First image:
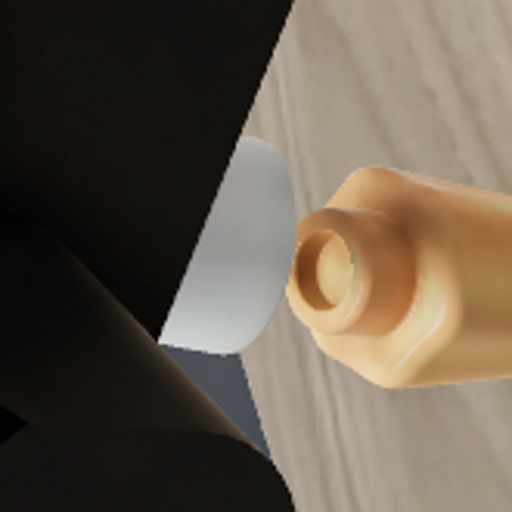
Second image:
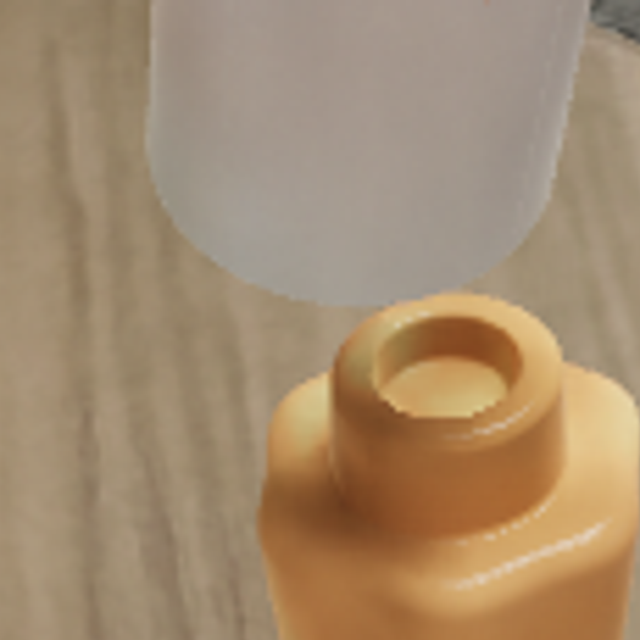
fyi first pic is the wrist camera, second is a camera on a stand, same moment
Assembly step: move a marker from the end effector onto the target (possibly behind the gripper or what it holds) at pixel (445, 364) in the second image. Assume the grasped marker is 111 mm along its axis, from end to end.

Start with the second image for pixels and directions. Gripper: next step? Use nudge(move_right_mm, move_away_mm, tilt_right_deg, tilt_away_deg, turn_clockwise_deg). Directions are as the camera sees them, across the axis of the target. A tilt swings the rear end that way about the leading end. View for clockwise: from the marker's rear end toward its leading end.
nudge(3.8, 0.3, -8, 9, 0)
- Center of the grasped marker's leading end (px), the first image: (237, 245)
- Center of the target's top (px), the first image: (322, 269)
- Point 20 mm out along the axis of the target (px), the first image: (136, 254)
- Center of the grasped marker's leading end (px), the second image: (350, 152)
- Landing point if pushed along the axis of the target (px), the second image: (363, 374)
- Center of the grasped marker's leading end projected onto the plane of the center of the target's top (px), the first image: (352, 255)

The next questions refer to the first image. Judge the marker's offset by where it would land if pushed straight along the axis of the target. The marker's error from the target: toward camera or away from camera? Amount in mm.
Toward camera, 4 mm.

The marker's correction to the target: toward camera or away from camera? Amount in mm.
Away from camera, 4 mm.
